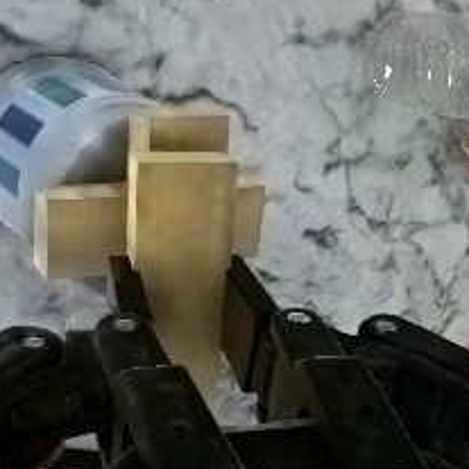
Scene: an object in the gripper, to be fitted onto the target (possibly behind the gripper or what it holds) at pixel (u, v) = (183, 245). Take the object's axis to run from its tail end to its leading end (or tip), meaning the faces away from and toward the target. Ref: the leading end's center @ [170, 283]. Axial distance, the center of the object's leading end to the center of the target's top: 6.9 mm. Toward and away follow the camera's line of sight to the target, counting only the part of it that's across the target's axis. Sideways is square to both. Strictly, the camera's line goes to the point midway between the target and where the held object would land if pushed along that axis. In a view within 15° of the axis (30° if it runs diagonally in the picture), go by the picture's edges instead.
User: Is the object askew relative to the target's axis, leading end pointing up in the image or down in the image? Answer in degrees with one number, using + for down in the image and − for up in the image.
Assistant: -9
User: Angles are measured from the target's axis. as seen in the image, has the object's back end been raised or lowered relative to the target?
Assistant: it's been lowered.
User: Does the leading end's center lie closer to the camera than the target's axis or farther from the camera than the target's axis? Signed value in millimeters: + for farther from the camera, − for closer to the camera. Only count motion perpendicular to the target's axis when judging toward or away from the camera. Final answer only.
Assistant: 0
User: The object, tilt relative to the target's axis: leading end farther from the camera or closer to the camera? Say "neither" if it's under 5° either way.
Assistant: farther
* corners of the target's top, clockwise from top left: [148, 115], [232, 115], [210, 352], [135, 366]
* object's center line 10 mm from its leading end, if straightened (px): [186, 298]
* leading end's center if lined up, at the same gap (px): [194, 253]
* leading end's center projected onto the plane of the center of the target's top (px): [160, 274]
